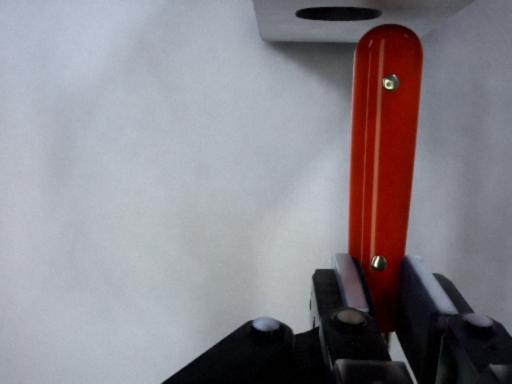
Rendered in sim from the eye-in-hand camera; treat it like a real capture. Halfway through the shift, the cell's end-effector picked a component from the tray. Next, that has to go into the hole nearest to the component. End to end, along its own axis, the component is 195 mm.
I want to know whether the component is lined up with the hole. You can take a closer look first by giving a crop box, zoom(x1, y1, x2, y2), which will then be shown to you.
zoom(212, 0, 512, 300)
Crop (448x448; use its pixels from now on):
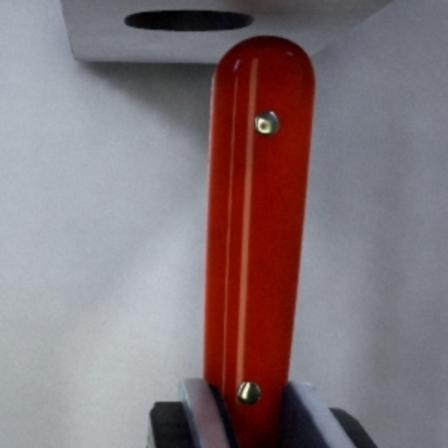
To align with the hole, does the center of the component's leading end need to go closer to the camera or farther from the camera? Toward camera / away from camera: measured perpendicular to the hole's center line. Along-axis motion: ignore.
Farther
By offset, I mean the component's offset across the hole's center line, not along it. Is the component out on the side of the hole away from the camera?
No
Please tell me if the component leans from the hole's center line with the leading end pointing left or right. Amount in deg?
Right, 1°
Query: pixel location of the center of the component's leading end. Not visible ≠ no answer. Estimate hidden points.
(266, 36)
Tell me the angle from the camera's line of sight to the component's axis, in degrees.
79°
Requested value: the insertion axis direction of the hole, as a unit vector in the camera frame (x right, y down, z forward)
[0.02, -0.99, -0.11]
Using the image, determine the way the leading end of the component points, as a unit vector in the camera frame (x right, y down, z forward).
[0.04, -0.99, -0.12]
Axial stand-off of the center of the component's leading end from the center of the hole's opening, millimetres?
3.4 mm
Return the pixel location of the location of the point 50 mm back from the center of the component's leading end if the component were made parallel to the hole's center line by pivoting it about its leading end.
(252, 300)
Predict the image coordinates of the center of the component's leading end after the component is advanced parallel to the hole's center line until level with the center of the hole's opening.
(267, 17)
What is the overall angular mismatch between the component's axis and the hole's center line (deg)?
1°
